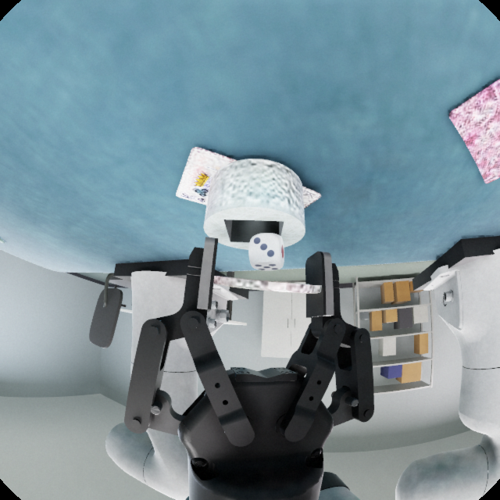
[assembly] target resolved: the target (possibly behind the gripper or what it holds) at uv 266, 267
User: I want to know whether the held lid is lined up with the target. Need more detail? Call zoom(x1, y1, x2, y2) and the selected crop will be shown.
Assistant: zoom(220, 200, 380, 360)
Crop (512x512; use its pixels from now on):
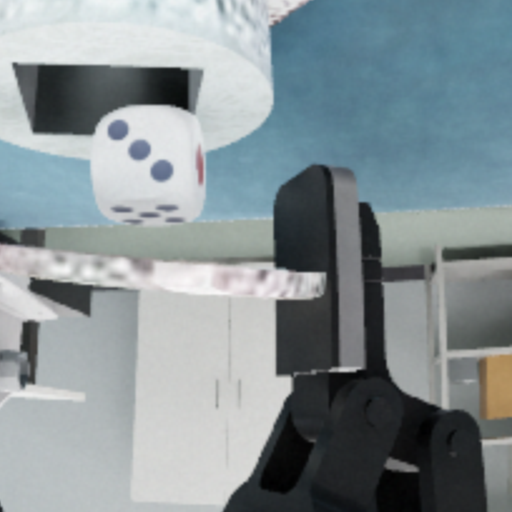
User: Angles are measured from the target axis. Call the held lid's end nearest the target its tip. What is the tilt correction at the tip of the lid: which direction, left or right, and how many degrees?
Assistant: Left, 4°
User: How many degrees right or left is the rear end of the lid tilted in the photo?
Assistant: 4° left.
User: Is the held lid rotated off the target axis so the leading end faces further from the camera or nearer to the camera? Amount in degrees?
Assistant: Nearer, 13°
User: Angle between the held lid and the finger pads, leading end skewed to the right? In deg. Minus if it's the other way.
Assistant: 0
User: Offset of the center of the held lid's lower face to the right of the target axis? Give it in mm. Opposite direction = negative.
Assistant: 0.3
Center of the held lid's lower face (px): (149, 258)
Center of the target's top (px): (149, 215)
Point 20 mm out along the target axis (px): (145, 330)
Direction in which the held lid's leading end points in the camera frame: [0.10, -0.99, 0.12]
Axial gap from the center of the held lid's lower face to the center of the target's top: 7.6 mm
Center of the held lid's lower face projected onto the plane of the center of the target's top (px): (151, 216)
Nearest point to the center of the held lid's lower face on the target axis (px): (147, 258)
